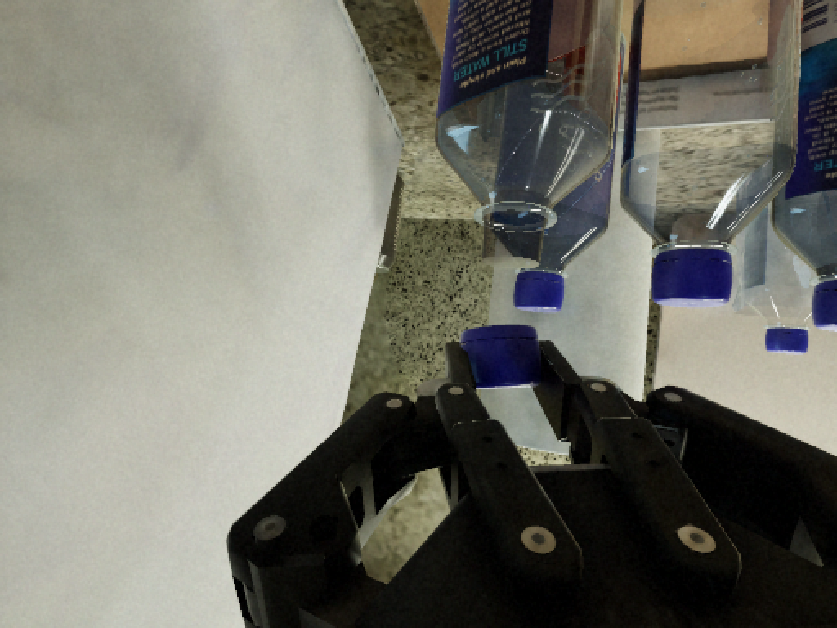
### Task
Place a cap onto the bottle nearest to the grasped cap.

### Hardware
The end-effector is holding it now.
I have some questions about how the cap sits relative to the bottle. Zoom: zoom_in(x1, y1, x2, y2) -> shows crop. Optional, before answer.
zoom_in(390, 200, 640, 450)
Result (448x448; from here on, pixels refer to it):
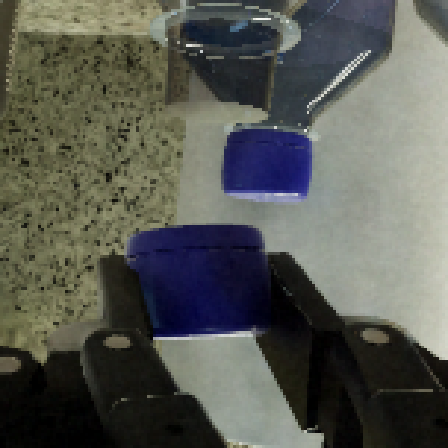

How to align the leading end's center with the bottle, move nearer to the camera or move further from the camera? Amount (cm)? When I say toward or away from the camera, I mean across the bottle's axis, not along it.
Unclear from this view: somewhere between 0.70 cm nearer and 0.60 cm further. A closer look or another angle would help.

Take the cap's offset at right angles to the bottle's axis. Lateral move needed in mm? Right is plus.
2.4 mm

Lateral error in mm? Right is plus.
-2.4 mm

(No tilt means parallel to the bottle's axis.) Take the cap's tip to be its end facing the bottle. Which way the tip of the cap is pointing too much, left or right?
It points too much to the left.

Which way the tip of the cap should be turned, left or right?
It should be turned to the right.

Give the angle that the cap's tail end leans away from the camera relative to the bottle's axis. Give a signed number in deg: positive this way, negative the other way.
-5

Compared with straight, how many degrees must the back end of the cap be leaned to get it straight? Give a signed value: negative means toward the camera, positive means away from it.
+5°

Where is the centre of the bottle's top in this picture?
(215, 113)

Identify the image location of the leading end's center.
(192, 235)

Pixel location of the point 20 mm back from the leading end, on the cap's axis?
(199, 327)

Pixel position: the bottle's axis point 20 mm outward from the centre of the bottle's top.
(207, 201)

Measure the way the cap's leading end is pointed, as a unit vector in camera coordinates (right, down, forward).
[-0.04, -0.98, 0.19]

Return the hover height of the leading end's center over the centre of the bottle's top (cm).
2.80 cm

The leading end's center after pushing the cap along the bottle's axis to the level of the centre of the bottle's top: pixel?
(205, 109)
